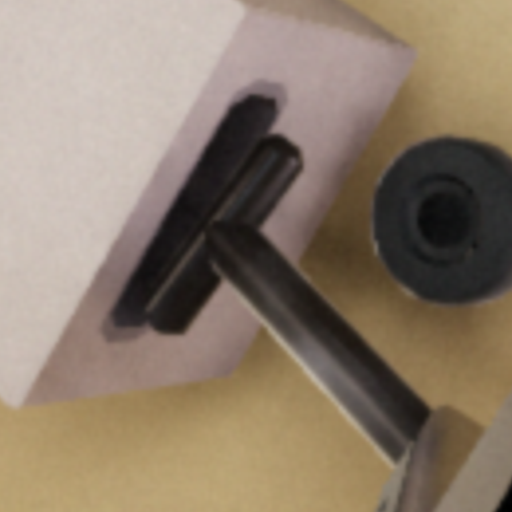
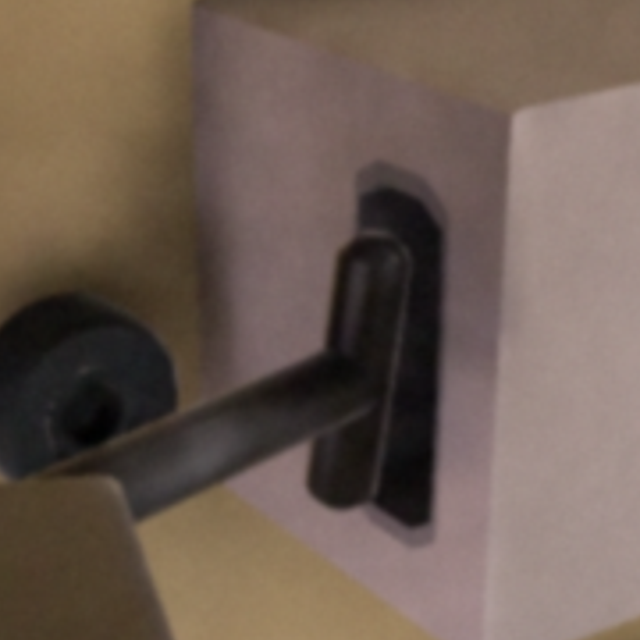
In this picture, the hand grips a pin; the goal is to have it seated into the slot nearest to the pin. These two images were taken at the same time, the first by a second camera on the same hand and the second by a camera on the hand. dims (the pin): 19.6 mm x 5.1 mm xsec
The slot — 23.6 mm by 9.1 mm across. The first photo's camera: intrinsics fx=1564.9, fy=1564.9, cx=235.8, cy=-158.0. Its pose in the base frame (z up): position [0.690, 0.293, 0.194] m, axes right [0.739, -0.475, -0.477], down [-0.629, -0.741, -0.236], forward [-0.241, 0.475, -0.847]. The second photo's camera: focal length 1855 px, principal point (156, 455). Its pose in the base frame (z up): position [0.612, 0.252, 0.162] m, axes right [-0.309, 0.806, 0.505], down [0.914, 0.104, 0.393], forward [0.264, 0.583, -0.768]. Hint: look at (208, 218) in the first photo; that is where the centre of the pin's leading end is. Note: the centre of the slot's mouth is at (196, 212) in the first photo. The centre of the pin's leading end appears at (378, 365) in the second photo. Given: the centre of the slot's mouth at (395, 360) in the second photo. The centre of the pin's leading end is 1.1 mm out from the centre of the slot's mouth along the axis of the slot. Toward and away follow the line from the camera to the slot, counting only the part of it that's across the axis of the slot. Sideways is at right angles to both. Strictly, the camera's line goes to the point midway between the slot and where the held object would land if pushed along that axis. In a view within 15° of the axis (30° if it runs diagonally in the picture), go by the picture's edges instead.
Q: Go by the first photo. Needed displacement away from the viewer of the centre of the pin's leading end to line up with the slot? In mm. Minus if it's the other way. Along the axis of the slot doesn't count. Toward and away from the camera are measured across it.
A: -0.3
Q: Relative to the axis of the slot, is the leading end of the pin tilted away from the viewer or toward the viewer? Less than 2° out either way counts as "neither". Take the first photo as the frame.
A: Away
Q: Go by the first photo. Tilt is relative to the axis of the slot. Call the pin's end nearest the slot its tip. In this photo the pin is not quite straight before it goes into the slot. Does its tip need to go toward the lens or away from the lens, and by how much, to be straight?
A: Toward the lens, 14°
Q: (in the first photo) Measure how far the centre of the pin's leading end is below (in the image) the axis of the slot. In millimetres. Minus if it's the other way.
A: -0.3
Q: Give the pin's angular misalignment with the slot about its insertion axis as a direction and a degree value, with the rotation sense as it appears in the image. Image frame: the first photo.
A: clockwise 7 deg
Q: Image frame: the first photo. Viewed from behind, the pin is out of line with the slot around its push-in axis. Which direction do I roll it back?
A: Counterclockwise
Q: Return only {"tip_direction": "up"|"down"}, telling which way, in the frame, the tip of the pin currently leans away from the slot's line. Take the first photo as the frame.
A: {"tip_direction": "up"}
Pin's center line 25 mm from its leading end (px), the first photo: (386, 409)
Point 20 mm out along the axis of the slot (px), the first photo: (372, 355)
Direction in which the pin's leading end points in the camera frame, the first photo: [-0.55, -0.40, 0.74]
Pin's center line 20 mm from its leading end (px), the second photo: (170, 461)
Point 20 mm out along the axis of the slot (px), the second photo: (134, 433)
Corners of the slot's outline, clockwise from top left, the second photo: (358, 172), (445, 209), (431, 543), (352, 491)
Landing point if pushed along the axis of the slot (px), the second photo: (392, 361)
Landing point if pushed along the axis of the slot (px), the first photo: (199, 210)
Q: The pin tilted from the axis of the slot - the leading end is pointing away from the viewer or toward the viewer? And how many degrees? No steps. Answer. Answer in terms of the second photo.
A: Away, 14°
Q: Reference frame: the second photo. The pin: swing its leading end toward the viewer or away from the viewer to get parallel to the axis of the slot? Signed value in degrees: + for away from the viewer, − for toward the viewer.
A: -14
